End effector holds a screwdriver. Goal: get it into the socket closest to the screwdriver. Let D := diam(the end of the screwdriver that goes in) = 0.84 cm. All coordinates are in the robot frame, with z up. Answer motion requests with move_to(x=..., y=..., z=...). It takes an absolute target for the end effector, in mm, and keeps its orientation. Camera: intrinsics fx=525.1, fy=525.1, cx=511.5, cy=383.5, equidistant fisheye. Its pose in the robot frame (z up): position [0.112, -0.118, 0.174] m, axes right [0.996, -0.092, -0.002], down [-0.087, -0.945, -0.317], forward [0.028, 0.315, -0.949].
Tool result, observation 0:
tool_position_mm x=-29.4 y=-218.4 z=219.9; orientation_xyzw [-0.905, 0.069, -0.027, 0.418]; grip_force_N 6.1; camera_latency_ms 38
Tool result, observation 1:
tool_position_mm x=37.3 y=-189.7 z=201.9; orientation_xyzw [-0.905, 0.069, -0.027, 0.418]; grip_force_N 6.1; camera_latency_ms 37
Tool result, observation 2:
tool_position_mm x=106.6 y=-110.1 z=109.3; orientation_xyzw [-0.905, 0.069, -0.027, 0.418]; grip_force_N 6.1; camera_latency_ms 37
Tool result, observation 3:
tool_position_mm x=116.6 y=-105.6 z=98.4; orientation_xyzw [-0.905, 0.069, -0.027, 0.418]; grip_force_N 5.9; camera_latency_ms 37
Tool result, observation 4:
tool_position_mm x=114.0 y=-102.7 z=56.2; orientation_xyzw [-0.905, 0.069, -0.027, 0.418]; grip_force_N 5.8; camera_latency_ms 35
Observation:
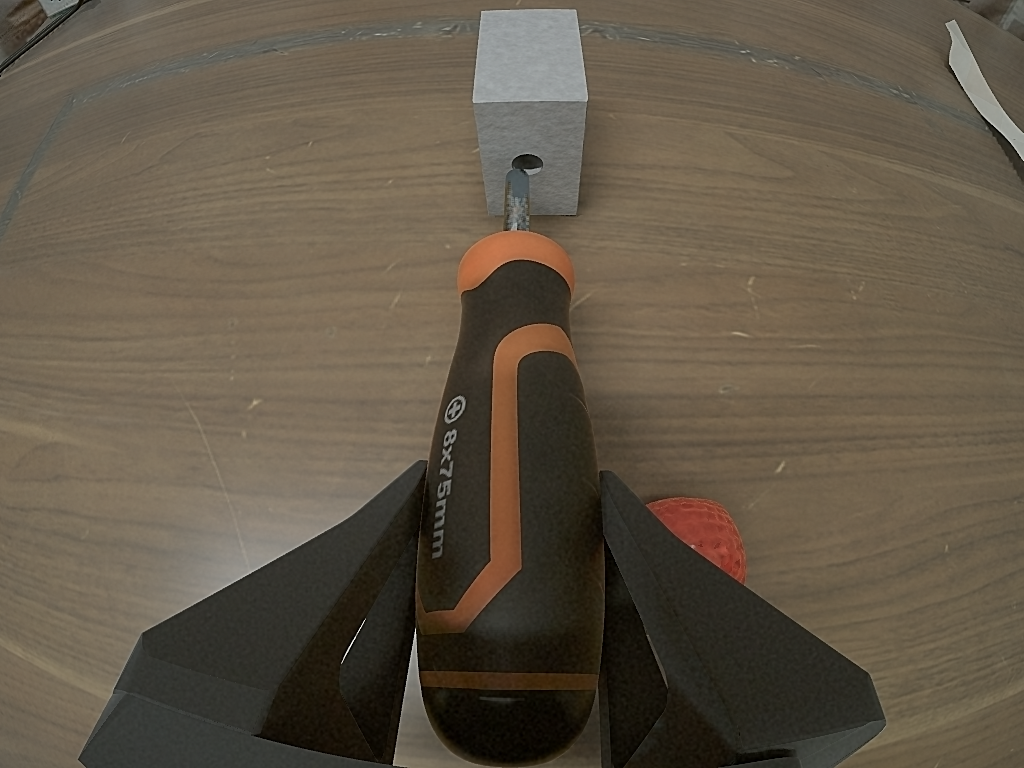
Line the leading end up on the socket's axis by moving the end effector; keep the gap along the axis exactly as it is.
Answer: move_to(x=117.5, y=-103.1, z=56.4)
